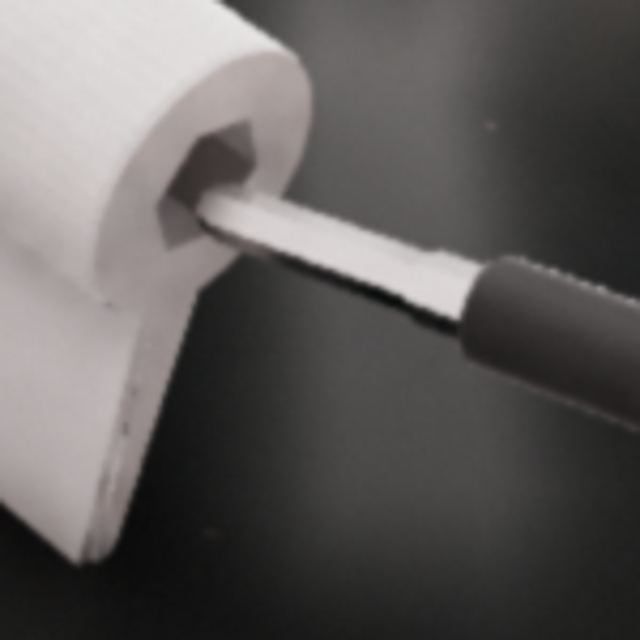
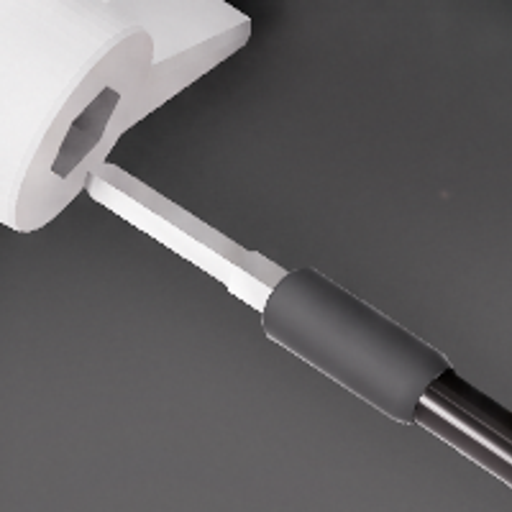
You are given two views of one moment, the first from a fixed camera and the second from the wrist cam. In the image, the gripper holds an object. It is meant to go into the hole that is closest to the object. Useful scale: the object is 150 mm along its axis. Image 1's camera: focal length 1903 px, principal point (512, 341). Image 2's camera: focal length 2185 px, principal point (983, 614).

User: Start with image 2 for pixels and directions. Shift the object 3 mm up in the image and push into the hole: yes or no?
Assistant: No. Swing the object's back end 14 degrees away from the camera, pivoting on its leading end. Then make that move, and guide it straight in.

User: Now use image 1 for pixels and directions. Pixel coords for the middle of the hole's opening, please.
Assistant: (207, 185)

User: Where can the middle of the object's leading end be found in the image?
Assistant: (208, 206)

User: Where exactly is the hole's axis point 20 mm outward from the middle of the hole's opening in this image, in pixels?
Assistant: (438, 353)

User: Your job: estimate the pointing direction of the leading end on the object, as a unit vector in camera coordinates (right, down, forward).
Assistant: [-0.87, -0.33, 0.36]

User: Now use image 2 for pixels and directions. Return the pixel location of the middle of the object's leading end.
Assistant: (94, 174)

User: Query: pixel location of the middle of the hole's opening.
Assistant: (85, 132)

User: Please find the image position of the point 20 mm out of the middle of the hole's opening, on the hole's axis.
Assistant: (291, 261)

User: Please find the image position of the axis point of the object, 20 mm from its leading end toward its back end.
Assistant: (280, 300)

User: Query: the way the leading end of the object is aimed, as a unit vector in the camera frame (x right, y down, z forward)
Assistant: [-0.83, -0.55, 0.06]

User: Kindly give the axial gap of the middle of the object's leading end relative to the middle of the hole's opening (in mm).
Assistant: 2

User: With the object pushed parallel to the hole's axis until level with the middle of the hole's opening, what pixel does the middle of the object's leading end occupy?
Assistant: (70, 159)

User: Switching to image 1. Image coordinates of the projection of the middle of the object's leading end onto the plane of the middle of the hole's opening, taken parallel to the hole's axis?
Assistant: (182, 187)
